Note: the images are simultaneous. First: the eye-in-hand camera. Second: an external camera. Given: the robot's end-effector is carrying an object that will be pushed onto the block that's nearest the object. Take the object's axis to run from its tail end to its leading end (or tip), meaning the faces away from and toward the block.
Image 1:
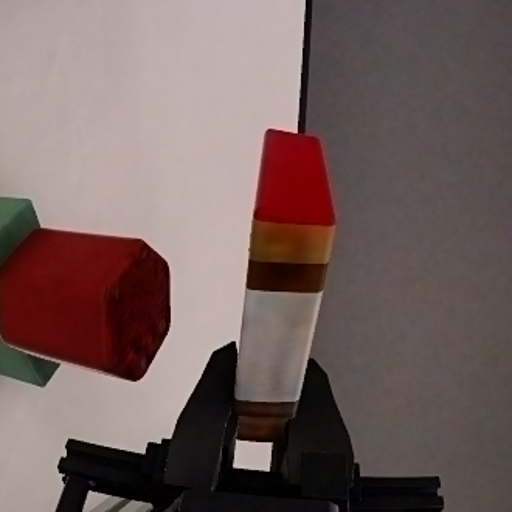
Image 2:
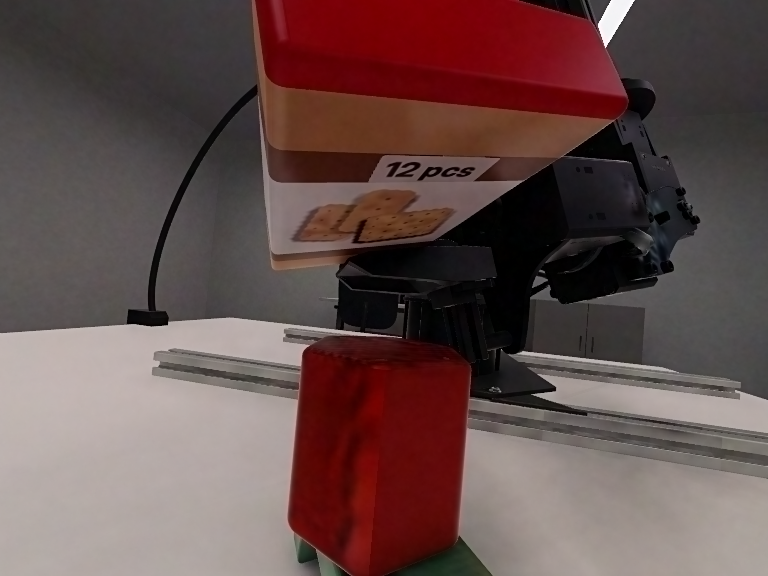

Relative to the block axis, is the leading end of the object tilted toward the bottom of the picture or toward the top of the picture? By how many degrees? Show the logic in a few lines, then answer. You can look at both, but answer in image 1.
Leading end at (245, 287)
10 mm back along its center line: (282, 291)
If it were straight, that would be at (281, 290)
The difference has a component of 0.1 px toward the bottom of the picture
At about 3.7 px/mm, that's 0.1 / 3.7 = 0.0 mm
Its tail end leans asin(0.0 / 10) = 0° that way
Answer: 0°
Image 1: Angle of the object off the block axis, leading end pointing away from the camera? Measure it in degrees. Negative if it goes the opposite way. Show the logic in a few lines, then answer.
Leading end at (245, 287)
10 mm back along its center line: (282, 291)
If it were straight, that would be at (281, 290)
The difference has a component of 2.4 px further from the camera
At about 0.84 px/mm, that's 2.4 / 0.84 = 2.9 mm
Its tail end leans asin(2.9 / 10) = 17° that way, so its leading end points nearer to the camera
Answer: -17
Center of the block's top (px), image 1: (143, 311)
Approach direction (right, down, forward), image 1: [-0.96, -0.03, 0.27]
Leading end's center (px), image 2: (385, 223)
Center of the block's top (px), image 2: (386, 346)
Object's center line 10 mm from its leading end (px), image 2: (377, 182)
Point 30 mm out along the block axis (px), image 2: (395, 233)
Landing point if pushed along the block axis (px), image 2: (374, 353)
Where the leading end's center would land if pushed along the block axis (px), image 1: (147, 276)
